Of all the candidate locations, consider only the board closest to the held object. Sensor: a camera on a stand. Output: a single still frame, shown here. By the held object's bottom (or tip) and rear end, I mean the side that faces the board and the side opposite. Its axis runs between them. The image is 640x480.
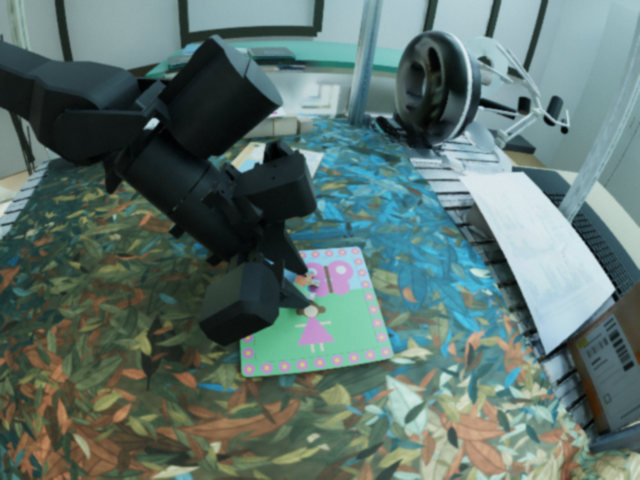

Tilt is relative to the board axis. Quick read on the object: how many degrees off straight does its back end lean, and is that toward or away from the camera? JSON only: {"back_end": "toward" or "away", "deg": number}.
{"back_end": "away", "deg": 6}
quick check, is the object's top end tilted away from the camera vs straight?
yes
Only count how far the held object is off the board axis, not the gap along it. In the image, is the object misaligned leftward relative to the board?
Yes
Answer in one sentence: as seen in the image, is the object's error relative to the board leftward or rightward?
Its error is leftward.
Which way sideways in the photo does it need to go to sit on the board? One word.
right
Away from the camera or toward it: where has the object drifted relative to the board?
Away from it
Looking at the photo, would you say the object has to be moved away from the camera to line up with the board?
No
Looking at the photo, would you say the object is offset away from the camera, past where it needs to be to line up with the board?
Yes
